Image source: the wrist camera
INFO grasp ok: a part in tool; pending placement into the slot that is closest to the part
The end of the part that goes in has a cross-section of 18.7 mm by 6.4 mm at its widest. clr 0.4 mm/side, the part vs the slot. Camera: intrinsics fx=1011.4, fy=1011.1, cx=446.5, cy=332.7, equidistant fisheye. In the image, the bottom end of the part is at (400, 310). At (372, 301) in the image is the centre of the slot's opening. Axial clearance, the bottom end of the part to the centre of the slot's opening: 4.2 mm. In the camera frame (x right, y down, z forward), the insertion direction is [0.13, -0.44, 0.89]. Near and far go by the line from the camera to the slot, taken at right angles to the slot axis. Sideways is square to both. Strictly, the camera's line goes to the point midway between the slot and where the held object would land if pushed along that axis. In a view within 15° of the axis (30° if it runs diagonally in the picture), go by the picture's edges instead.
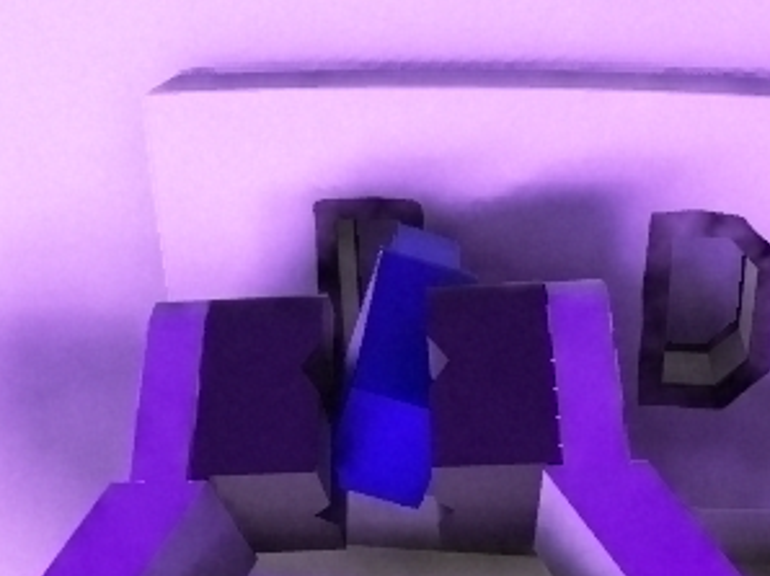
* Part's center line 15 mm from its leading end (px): (393, 379)
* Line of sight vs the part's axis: 26 degrees
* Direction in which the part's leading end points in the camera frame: [0.00, -0.45, 0.89]
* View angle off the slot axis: 27 degrees
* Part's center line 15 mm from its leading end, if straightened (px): (372, 377)
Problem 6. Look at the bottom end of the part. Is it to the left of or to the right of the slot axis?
Right
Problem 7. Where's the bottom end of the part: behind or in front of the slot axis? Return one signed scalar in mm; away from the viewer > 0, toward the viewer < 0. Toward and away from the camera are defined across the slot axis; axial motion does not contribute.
-2.6
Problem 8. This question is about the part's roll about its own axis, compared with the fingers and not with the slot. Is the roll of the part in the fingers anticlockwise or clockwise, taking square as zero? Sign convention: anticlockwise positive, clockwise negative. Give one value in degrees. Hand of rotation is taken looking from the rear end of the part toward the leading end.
-21
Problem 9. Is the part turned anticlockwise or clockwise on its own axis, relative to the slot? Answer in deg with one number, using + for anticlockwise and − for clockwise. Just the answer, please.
-20
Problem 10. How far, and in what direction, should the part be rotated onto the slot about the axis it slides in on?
20 degrees counterclockwise
